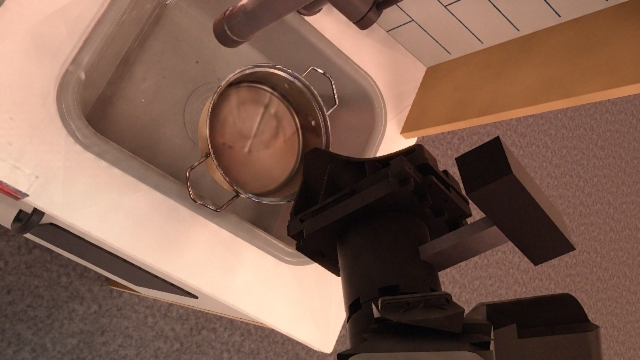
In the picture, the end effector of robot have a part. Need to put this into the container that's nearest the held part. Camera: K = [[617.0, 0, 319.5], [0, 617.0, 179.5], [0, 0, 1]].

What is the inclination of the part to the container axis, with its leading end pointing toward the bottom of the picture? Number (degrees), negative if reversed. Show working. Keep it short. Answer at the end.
Leading end at [252, 139]
30 mm back along its center line: [271, 133]
If it were straight, that would be at [271, 134]
The difference has a component of 0.3 px toward the top of the picture
At about 1.43 px/mm, that's 0.3 / 1.43 = 0.2 mm
Its back end leans asin(0.2 / 30) = 0° that way
Answer: 0
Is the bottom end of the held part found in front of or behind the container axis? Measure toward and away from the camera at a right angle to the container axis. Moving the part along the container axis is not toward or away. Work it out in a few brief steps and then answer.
Leading end at [252, 139], container at [251, 104]
Gap along the axis ≈ 8.4 mm
Pushed straight in, it lands at [247, 141]
Its miss has a component of 16.0 px toward the viewer
Scale that way ≈ 1.16 px/mm
Offset = 16.0 / 1.16 = 13.8 mm
Answer: in front
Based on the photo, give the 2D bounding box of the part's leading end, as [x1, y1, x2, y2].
[198, 83, 301, 196]
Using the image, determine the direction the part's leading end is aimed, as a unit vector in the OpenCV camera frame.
[-0.55, 0.08, 0.83]
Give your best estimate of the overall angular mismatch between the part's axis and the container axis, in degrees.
0 deg
